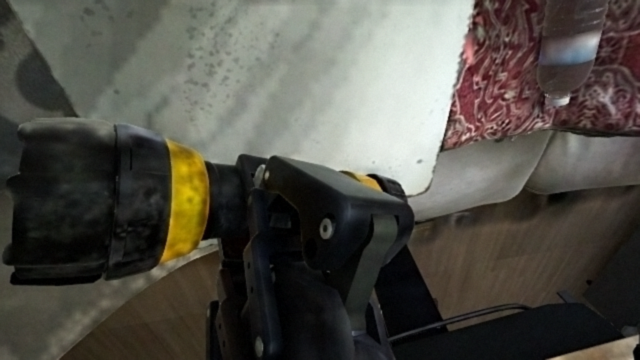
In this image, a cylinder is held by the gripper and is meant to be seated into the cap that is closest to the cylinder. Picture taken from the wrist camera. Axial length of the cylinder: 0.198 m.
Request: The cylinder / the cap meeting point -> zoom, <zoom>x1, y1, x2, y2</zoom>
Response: <zoom>110, 0, 460, 350</zoom>
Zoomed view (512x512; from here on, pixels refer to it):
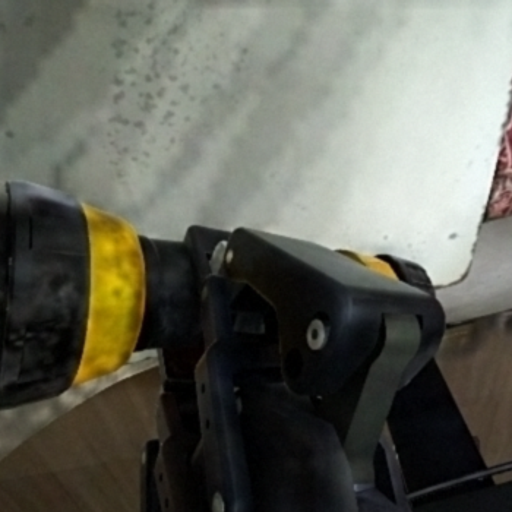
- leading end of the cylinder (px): (368, 296)
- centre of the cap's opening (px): (377, 297)
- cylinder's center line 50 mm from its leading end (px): (303, 295)
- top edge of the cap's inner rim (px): (381, 257)
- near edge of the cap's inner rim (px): (404, 300)
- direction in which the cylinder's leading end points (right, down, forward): [0.75, 0.06, 0.65]
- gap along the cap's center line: 8.1 mm
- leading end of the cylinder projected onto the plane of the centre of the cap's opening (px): (379, 297)
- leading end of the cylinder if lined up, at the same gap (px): (366, 295)
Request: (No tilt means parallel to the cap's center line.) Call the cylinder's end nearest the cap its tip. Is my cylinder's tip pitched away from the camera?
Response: Yes.
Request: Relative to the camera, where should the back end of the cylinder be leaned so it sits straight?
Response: Away from the camera
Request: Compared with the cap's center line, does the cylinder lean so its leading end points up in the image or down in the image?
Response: up
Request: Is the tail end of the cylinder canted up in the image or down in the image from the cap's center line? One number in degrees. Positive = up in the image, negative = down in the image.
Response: -4
